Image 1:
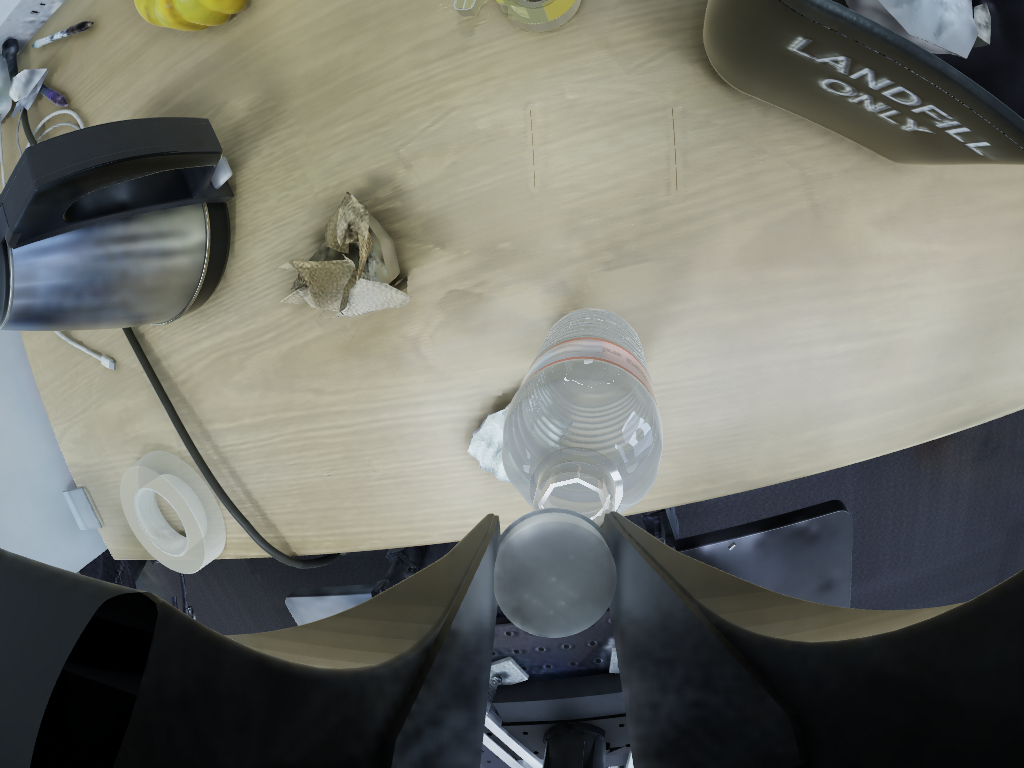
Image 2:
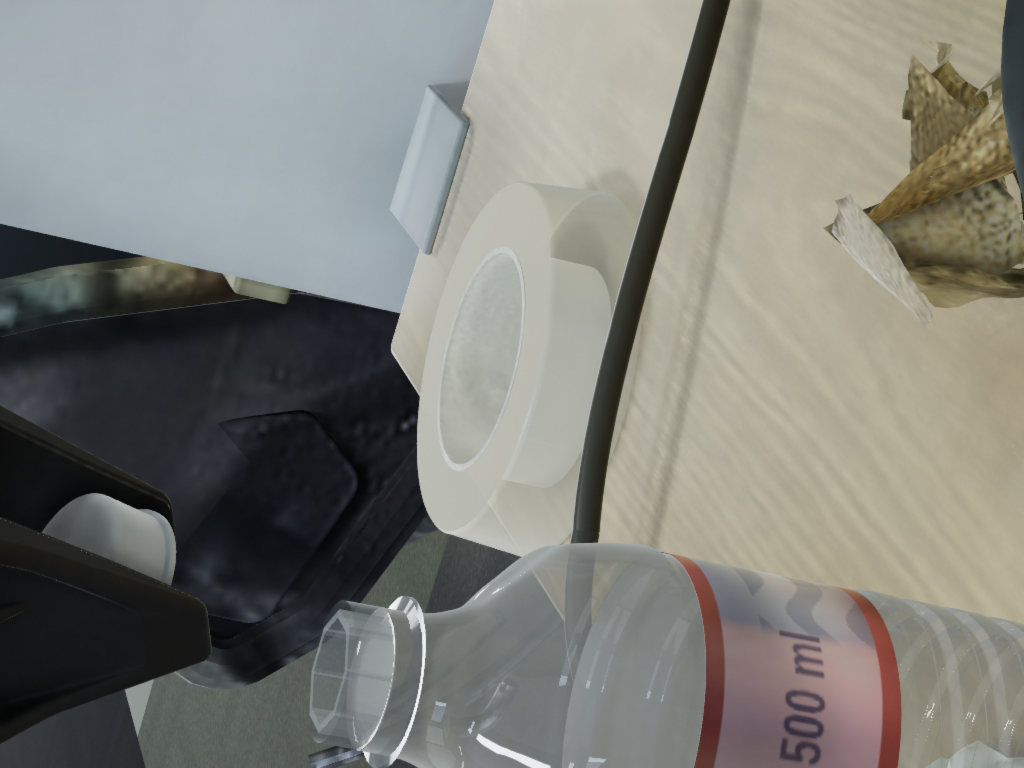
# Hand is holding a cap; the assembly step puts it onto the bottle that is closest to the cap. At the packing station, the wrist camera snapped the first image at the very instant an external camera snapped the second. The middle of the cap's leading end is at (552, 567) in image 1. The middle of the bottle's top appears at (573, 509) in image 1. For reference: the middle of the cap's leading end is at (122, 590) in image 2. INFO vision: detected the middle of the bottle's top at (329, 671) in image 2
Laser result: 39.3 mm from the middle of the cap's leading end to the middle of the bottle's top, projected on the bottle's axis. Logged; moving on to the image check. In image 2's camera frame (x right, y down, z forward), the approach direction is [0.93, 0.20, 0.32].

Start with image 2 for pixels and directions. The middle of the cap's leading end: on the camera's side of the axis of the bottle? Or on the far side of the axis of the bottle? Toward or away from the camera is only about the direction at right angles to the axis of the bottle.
Camera's side
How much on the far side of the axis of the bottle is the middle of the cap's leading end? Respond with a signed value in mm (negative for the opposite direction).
-2.9
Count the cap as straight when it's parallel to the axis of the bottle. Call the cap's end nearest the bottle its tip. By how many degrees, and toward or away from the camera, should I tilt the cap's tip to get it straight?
20.1 degrees, toward the camera.
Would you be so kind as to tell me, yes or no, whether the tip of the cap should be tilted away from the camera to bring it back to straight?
No
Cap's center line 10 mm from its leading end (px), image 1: (554, 580)
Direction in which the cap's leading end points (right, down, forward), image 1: [0.03, 0.07, 1.00]
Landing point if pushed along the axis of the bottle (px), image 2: (341, 629)
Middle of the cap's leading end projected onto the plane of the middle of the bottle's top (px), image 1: (567, 486)
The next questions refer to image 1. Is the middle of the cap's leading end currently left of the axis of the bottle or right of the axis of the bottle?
Left
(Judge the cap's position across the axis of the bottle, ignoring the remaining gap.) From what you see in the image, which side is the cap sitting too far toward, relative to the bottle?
The left
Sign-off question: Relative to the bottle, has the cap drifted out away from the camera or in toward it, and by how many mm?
In toward the camera, 7.4 mm
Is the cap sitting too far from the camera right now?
No
